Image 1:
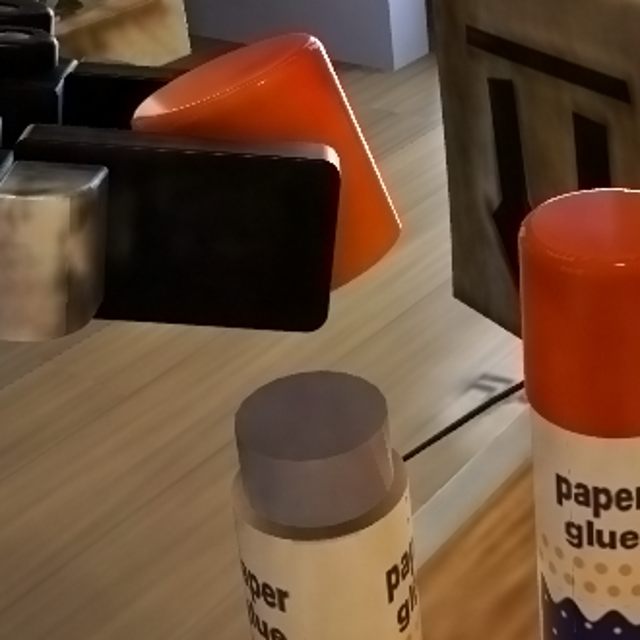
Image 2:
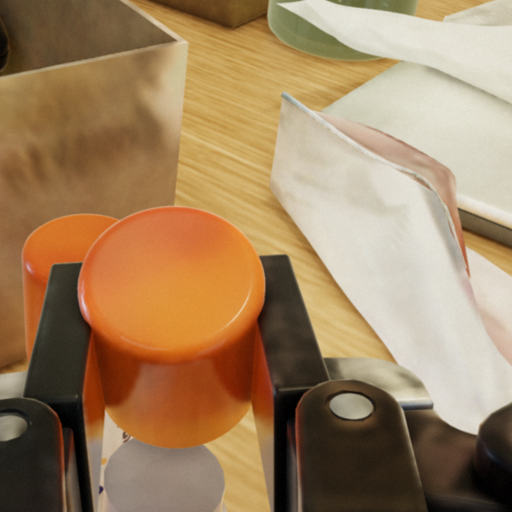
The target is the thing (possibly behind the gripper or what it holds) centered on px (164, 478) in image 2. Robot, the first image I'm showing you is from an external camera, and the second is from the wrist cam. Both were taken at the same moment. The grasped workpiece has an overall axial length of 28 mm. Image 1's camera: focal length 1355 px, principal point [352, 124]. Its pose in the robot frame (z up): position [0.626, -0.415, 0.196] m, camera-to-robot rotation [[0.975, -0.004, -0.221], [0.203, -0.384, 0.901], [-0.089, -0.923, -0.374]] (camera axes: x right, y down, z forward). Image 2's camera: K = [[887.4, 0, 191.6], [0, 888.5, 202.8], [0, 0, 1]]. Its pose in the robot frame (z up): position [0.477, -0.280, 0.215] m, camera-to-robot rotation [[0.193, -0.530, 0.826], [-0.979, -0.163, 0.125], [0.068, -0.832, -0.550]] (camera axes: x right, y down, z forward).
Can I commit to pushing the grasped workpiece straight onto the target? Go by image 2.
No. Swing the grasped workpiece's top 4° right and 18° to the far side, pivoting on its lower end. Shift the grasped workpiece 0.8 mm left and 2.2 mm to the near side. Then push it straight on.
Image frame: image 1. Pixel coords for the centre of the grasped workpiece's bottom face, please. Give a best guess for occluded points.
[308, 264]
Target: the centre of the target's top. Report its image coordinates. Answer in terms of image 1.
[310, 412]
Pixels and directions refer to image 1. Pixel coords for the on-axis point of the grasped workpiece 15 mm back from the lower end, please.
[262, 164]
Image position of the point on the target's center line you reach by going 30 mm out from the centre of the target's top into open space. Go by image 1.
[287, 218]
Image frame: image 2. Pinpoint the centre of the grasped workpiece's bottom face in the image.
[177, 371]
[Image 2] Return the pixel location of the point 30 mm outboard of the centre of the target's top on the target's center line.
[174, 350]
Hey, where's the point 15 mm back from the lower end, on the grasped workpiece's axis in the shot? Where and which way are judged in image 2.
[175, 323]
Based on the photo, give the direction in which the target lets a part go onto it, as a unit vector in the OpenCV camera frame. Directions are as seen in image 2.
[-0.07, 0.83, 0.55]
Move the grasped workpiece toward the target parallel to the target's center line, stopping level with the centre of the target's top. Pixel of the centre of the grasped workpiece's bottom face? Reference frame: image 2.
[169, 468]
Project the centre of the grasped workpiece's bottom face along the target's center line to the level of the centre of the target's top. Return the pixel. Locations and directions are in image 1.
[326, 415]
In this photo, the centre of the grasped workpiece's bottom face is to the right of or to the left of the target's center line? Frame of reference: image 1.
right
